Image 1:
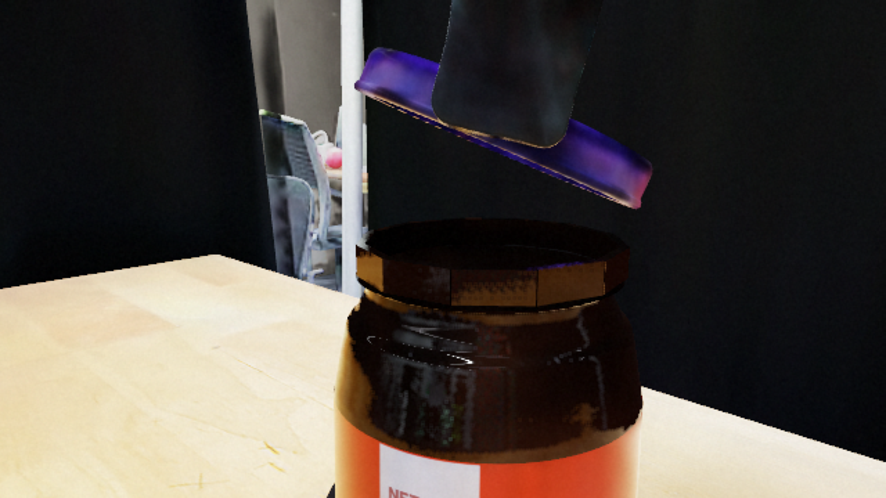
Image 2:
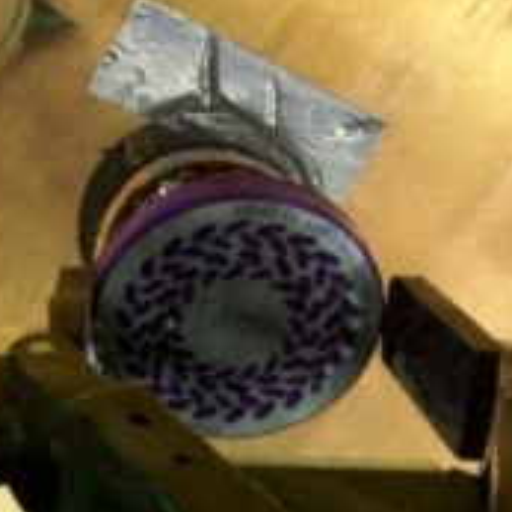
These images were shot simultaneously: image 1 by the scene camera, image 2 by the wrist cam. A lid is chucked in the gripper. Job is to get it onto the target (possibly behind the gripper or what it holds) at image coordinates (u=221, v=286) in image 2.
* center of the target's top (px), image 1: (491, 238)
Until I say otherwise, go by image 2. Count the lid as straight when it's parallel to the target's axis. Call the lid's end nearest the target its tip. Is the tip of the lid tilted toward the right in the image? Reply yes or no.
no
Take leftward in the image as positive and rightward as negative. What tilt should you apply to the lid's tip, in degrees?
-4°
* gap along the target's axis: 20.0 mm
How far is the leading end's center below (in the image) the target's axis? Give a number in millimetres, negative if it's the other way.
+0.5
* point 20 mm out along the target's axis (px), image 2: (228, 302)
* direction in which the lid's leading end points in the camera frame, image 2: [0.01, -0.41, 0.91]
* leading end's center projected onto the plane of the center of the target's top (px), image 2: (222, 288)
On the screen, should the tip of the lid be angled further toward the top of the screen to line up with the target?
No
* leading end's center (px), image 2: (229, 304)
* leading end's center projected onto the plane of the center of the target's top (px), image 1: (493, 238)
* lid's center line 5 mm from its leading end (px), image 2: (233, 317)
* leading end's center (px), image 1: (494, 149)
